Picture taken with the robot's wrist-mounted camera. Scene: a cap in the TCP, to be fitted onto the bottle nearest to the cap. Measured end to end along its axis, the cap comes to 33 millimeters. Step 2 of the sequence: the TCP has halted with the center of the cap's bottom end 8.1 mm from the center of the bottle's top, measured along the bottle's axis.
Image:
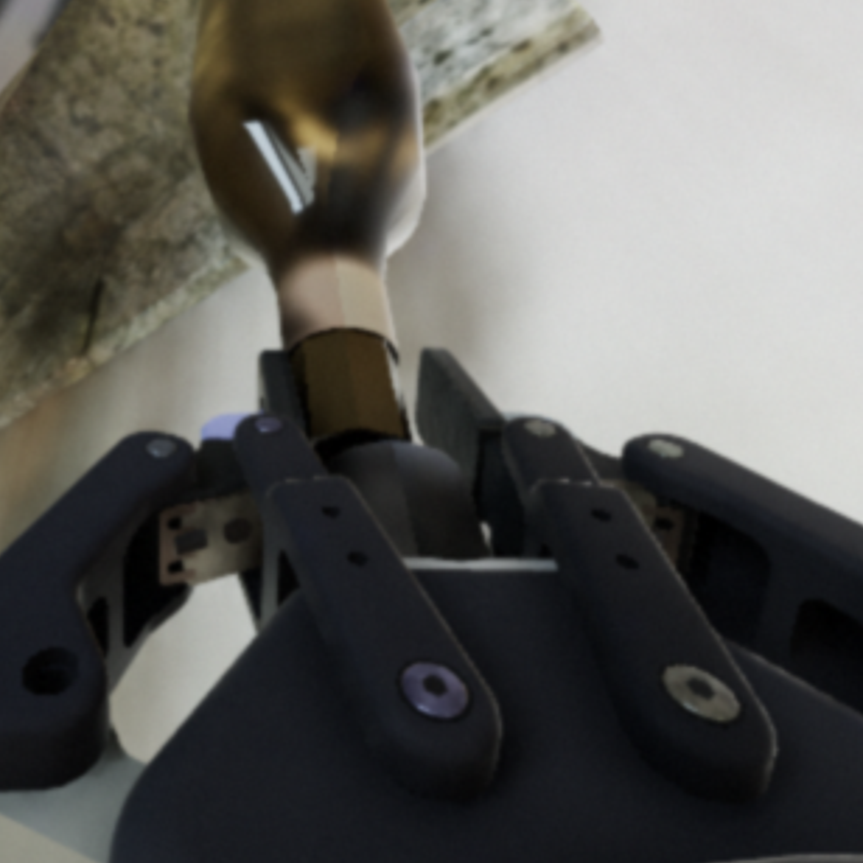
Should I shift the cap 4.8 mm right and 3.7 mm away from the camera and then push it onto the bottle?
Not yet. That move goes the wrong way. Swing the cap's back end 5° away from the camera, pivoting on its leading end. Move the cap 4.8 mm left and 3.7 mm away from the camera. Then guide it straight on.
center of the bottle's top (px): [354, 462]
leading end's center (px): [383, 487]
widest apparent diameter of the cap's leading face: 160 px
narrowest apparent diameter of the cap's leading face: 94 px
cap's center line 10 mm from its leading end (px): [393, 536]
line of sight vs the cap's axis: 56°
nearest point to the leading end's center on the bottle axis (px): [360, 499]
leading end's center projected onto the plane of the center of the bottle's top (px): [377, 450]
